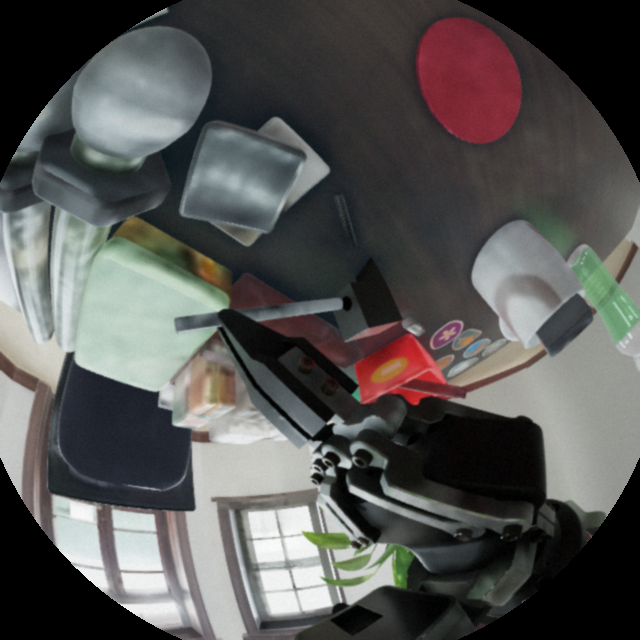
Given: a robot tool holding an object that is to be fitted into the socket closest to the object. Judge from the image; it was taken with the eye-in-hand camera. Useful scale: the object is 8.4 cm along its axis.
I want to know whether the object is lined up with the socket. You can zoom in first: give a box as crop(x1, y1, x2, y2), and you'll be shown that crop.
crop(270, 220, 380, 330)
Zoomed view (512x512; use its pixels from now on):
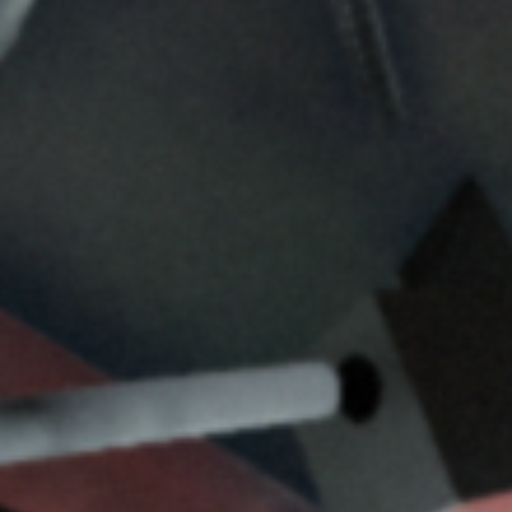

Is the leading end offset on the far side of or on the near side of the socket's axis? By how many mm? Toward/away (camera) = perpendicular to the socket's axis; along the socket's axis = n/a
Near side, 3.9 mm

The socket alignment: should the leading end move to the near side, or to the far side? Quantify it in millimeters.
Far side, 3.9 mm
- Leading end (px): [325, 389]
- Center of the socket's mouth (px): [357, 388]
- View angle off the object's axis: 50°
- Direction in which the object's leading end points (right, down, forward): [0.81, -0.13, 0.58]
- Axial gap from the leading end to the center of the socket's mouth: 8.4 mm
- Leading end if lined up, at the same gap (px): [305, 394]
